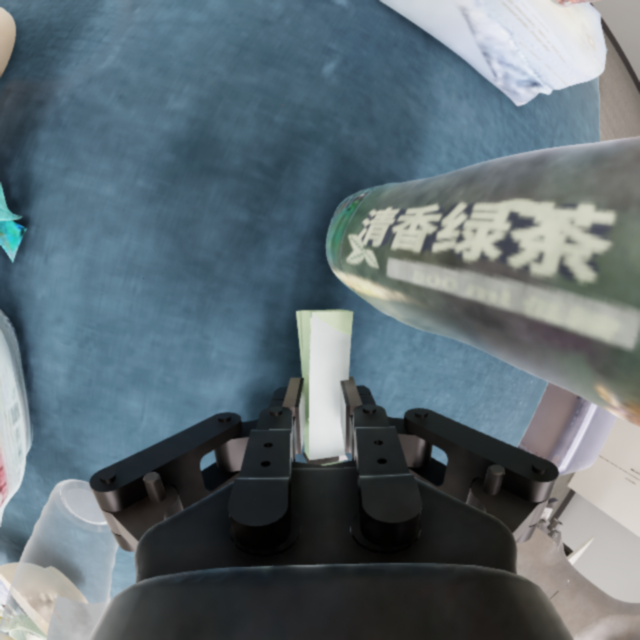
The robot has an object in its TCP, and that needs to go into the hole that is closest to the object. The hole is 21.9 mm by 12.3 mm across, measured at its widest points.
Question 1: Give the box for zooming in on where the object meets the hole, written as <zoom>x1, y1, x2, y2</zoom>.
<zoom>260, 310, 470, 520</zoom>
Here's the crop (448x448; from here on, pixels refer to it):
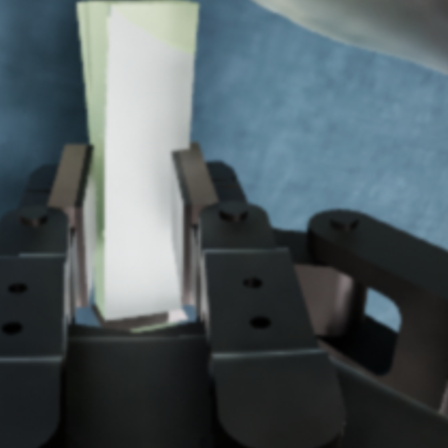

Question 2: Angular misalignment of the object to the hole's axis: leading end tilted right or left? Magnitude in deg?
0.6° right

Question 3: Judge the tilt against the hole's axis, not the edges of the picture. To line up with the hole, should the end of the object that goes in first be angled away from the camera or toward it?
away

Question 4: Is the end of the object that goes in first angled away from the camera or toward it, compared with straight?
toward

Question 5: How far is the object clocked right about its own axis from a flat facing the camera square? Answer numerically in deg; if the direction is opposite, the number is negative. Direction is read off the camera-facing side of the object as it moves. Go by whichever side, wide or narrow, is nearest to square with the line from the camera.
16.3

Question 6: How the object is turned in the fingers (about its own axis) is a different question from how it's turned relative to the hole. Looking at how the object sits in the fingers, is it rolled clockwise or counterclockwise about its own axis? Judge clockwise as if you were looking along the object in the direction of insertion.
counterclockwise

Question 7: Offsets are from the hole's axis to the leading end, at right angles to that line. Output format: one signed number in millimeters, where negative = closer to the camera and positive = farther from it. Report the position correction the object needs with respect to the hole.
2

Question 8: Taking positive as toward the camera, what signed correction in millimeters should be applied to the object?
-2 mm
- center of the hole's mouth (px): (138, 312)
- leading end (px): (138, 307)
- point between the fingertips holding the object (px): (132, 193)
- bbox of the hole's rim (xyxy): [90, 291, 188, 334]
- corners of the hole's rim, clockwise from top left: (90, 304), (171, 291), (188, 318), (103, 334)
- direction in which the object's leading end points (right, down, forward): [-0.01, 0.99, 0.12]
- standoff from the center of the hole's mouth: 3 mm
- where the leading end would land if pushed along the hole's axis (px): (137, 317)
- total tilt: 7.2°
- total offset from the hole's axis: 2 mm
